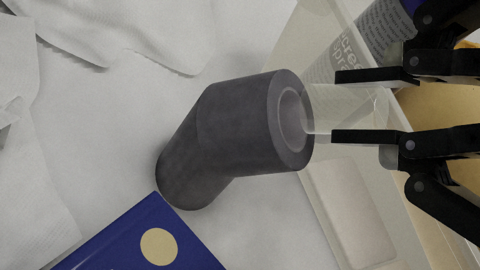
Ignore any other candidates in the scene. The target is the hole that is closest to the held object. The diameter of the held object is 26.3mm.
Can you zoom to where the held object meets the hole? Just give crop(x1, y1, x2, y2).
crop(220, 50, 370, 200)
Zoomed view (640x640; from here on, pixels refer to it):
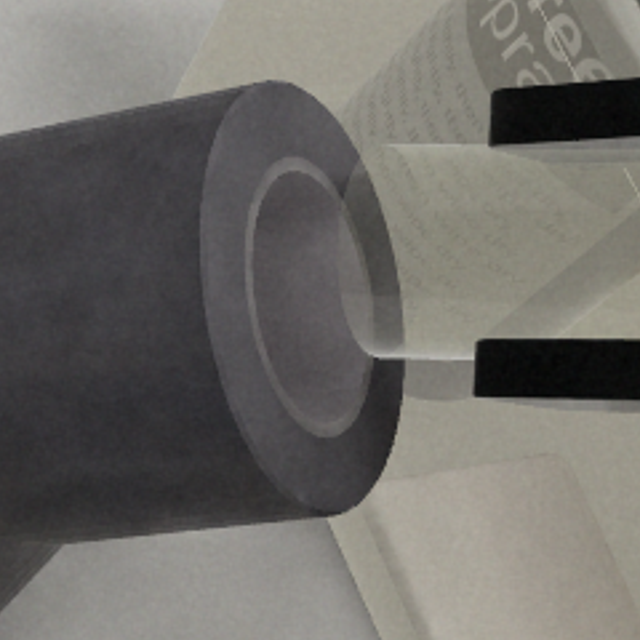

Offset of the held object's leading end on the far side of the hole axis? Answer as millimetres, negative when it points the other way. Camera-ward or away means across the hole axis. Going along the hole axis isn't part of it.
+15

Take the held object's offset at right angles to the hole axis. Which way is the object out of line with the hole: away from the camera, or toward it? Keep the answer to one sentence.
It is out of line away from the camera.

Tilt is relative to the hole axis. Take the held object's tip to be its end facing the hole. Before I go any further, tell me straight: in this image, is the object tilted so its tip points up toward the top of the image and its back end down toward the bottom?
Yes

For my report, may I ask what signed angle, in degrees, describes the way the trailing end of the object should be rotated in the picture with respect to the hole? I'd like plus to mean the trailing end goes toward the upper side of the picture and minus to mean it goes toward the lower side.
+9°
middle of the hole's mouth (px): [312, 296]
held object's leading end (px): [382, 250]
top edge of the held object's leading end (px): [381, 143]
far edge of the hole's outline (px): [365, 287]
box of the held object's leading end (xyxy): [337, 143, 424, 357]
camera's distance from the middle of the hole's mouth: 30.7 cm
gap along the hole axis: 3 mm
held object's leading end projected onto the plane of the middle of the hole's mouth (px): [357, 254]
